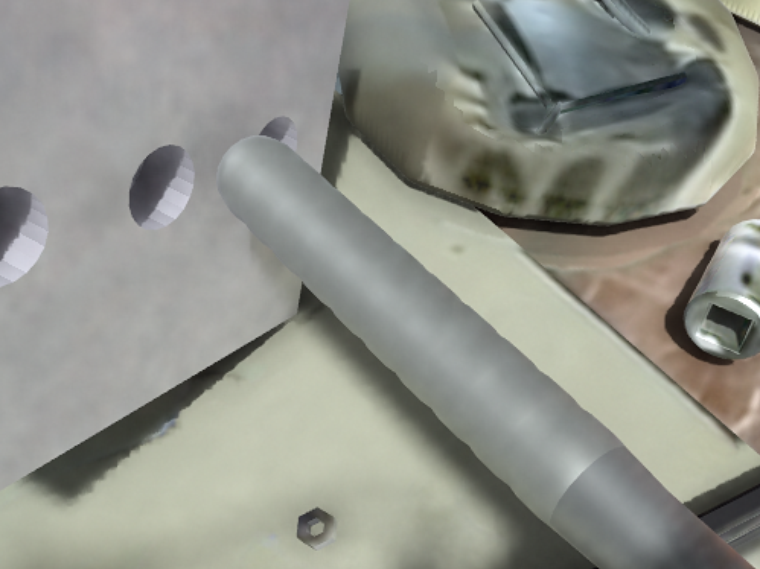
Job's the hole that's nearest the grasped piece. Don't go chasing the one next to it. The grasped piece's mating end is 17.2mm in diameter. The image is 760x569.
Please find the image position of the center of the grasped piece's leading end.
(249, 169)
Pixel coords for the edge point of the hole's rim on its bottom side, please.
(144, 229)
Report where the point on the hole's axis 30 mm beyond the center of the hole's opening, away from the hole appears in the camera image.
(286, 251)
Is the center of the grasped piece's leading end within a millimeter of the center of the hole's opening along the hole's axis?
No
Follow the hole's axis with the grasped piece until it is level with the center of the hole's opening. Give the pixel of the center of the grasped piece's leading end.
(185, 137)
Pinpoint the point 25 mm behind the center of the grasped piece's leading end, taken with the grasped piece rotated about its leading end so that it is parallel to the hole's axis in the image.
(355, 222)
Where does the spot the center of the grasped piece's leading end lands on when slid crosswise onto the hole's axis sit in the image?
(226, 220)
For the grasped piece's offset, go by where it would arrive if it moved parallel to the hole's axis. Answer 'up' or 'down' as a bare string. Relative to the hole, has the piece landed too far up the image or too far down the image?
up
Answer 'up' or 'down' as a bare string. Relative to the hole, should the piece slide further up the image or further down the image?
down
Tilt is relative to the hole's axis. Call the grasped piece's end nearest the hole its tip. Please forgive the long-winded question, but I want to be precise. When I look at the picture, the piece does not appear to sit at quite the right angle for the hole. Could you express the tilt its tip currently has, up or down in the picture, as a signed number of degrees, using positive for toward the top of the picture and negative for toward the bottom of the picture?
+13°
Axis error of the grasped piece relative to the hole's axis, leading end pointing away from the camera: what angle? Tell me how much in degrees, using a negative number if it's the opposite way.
18
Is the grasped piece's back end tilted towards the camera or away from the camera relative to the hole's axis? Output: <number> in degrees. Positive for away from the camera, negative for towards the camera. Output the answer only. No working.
-18
